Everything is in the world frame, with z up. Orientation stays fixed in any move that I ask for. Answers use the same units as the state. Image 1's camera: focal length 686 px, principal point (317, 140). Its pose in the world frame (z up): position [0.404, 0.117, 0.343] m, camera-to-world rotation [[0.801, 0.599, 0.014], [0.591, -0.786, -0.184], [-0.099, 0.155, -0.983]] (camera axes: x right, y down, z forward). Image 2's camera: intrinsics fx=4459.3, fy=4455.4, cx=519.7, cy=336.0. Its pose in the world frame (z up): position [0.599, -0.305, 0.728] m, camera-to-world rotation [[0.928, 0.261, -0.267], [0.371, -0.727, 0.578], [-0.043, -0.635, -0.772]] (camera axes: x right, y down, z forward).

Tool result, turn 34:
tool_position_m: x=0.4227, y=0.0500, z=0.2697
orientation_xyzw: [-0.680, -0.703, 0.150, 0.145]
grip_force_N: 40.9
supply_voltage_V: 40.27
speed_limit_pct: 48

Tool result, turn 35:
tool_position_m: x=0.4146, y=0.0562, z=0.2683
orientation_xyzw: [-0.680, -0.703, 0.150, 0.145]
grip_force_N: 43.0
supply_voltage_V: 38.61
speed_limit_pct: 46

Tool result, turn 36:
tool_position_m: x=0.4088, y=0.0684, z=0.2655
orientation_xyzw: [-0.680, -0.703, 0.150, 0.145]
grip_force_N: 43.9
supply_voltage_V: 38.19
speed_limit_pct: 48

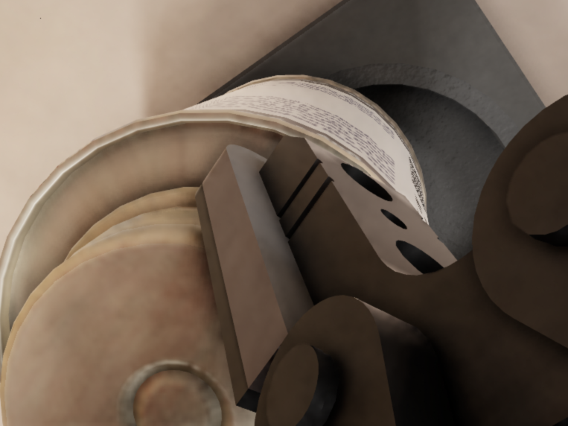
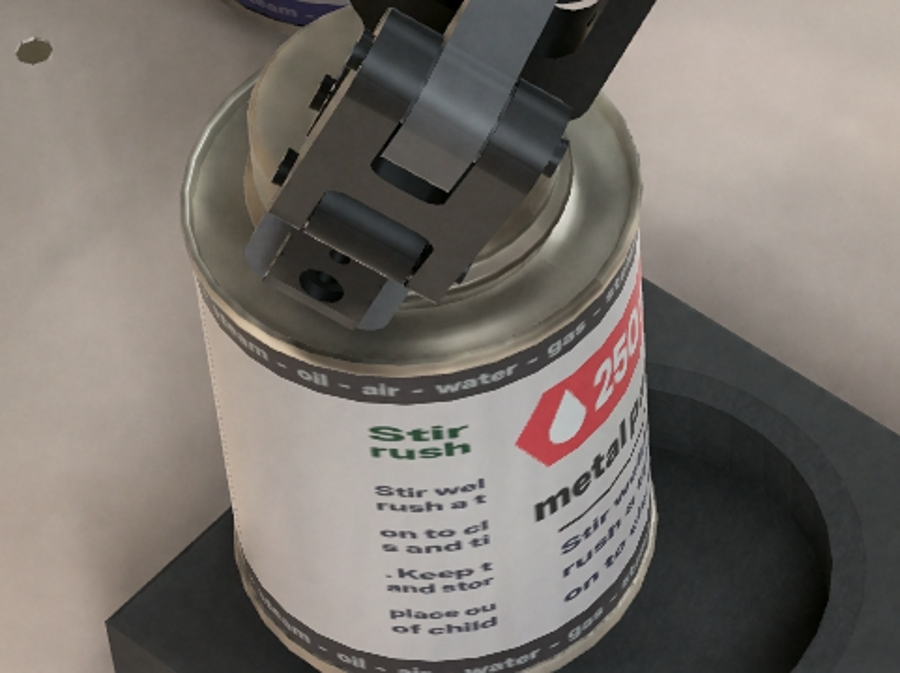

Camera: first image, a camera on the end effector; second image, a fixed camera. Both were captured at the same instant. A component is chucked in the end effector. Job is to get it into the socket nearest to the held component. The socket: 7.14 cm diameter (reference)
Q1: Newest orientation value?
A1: [-0.680, -0.703, 0.150, 0.145]
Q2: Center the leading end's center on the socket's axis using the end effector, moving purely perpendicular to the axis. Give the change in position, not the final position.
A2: x=0.0224, y=0.0091, z=0.0000
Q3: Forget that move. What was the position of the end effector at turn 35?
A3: x=0.4146, y=0.0562, z=0.2683
